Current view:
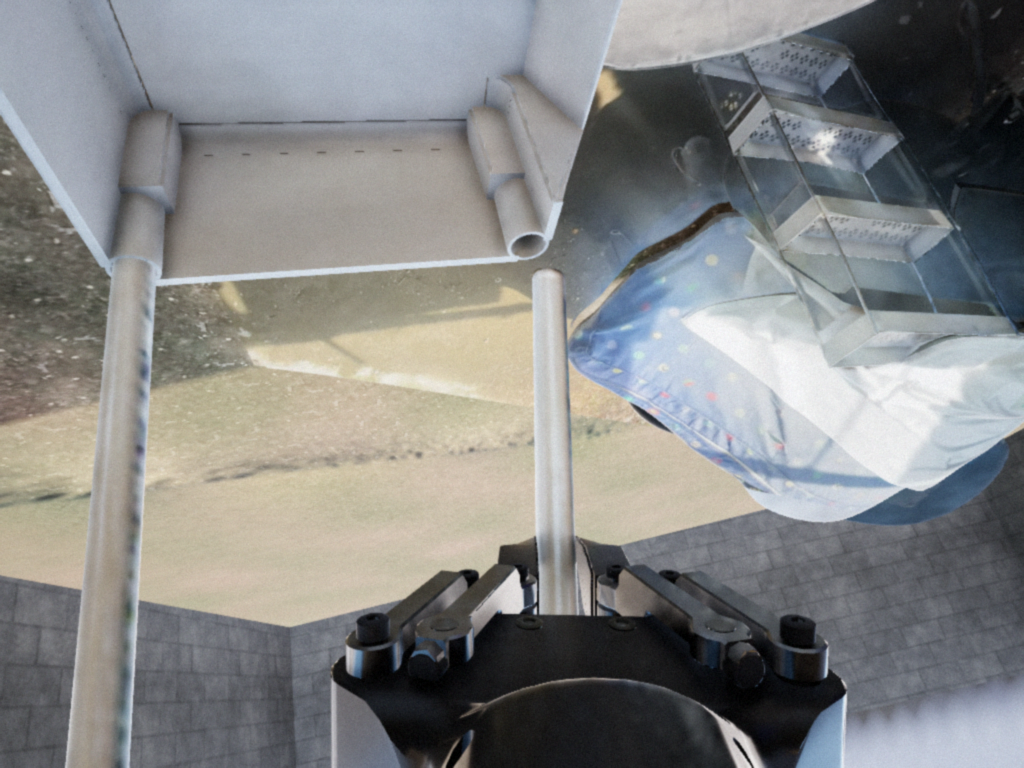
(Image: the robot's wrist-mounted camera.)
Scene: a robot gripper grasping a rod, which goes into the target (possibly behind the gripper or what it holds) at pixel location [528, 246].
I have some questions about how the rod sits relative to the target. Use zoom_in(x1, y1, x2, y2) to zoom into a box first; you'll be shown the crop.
zoom_in(480, 180, 660, 360)
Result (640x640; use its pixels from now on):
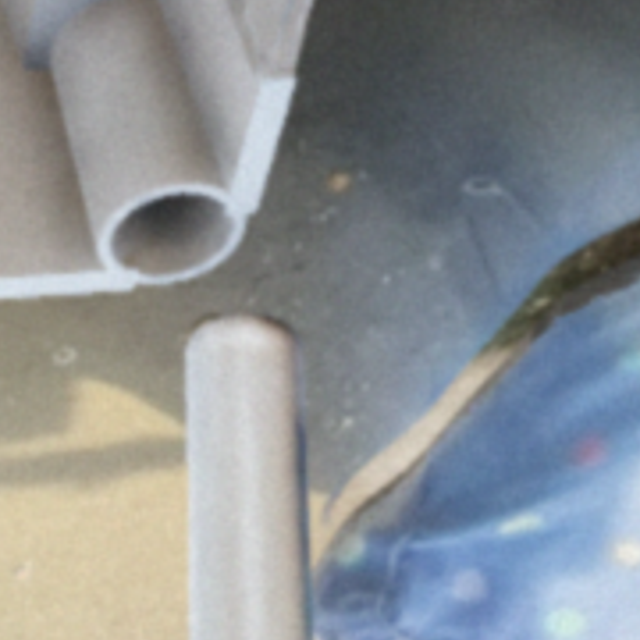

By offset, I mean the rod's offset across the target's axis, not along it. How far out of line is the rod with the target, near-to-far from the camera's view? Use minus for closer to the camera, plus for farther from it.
+13 mm

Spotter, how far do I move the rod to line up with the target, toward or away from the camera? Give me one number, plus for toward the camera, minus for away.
+13 mm

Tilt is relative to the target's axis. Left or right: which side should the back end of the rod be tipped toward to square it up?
Right

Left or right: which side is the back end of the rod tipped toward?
Left

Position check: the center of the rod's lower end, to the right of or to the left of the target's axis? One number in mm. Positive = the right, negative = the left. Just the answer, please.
5
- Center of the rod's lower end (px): (244, 347)
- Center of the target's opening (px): (172, 235)
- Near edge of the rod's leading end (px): (235, 313)
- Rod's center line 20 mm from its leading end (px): (248, 486)
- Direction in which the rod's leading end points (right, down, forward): [0.00, -0.90, 0.43]
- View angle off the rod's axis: 55 degrees
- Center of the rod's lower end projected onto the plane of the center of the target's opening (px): (227, 287)
